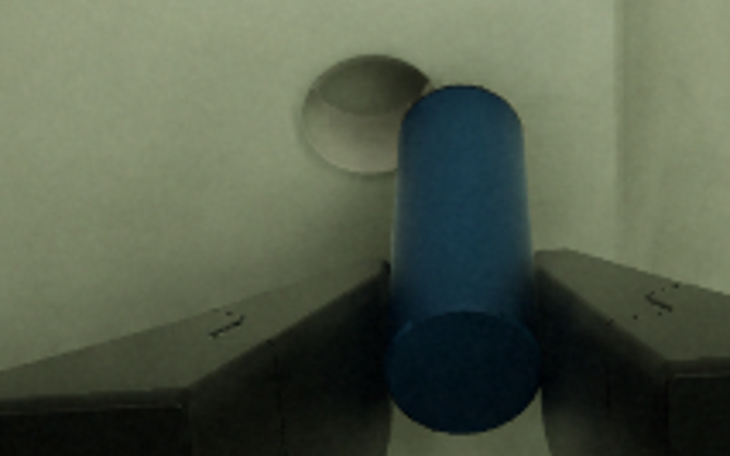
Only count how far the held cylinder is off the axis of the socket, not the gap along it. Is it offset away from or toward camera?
Away
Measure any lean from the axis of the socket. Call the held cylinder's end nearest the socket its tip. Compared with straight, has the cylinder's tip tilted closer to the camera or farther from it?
Farther from the camera.
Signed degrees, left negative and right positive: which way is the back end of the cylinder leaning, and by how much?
-4°
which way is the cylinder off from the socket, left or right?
right
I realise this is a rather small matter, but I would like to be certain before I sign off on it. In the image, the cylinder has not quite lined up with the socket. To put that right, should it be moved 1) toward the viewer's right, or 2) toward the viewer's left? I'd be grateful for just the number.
2
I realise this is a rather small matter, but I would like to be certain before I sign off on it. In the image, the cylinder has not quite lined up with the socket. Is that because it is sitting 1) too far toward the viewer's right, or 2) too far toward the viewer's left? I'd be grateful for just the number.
1
